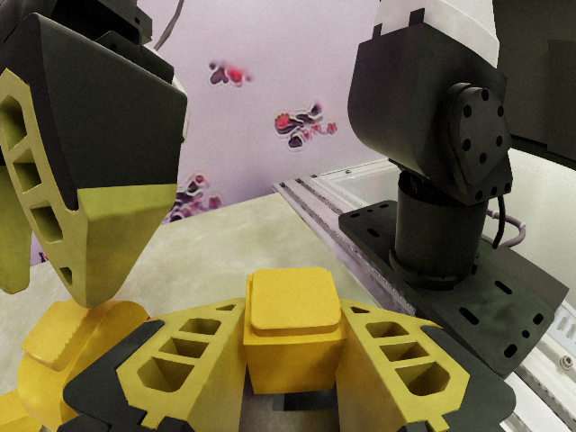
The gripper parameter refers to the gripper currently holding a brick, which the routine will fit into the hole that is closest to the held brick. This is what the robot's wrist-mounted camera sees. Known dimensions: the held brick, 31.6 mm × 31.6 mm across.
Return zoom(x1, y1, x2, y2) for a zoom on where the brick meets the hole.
zoom(160, 212, 380, 432)
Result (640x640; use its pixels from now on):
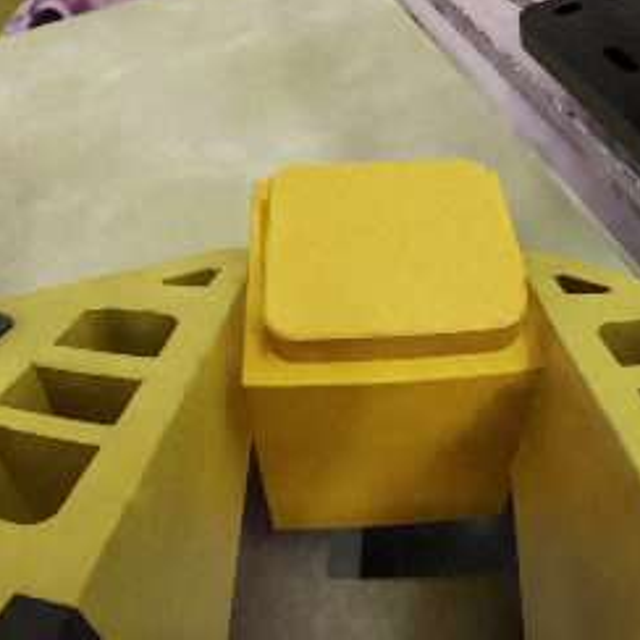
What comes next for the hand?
Tilt the brick's top 9° left and 3° to the far side, pivoting on its lower end. Twist it 6° clockwise, as seen from its top. Shift the brick 7.4 mm right and 8.7 mm to the near side. Then push it straight in.
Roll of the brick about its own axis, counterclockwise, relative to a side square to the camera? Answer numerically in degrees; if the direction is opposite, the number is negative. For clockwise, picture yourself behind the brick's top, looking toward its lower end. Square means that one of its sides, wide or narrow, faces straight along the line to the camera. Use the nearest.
6
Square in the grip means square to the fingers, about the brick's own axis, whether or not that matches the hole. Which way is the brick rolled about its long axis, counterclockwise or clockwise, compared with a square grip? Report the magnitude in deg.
Counterclockwise, 5°
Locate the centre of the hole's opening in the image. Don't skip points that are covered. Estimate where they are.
(443, 477)
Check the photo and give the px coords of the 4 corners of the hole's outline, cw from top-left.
(341, 397), (542, 380), (566, 564), (326, 578)
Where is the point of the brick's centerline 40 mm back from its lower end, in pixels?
(387, 257)
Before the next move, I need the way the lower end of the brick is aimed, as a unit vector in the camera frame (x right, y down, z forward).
[-0.01, 0.88, 0.48]
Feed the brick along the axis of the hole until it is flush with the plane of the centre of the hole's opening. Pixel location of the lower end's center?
(383, 442)
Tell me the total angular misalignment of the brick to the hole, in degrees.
10°
